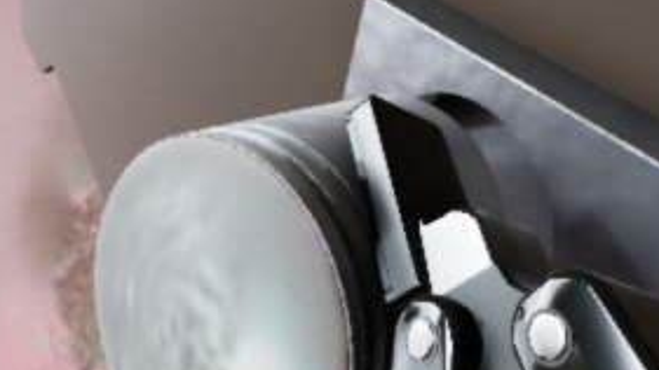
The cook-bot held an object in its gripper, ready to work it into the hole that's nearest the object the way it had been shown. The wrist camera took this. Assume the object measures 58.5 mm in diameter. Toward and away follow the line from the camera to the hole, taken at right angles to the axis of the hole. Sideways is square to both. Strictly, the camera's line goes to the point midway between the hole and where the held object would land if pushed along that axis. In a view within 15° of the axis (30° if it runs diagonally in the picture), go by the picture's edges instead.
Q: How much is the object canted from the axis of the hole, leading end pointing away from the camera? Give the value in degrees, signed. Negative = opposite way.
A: 18

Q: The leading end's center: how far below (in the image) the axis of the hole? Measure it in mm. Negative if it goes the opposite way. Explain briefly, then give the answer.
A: Leading end at [394, 207], hole at [455, 197]
Gap along the axis ≈ 22.0 mm
Pushed straight in, it lands at [448, 181]
Its miss has a component of 17.6 px up in the image
Scale that way ≈ 3.76 px/mm
Offset = 17.6 / 3.76 = 4.7 mm
Final answer: -4.7

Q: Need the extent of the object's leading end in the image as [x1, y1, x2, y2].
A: [304, 93, 505, 325]

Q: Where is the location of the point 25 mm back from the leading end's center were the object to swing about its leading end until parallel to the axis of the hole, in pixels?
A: [320, 243]

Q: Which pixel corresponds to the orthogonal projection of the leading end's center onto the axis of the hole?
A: [402, 225]
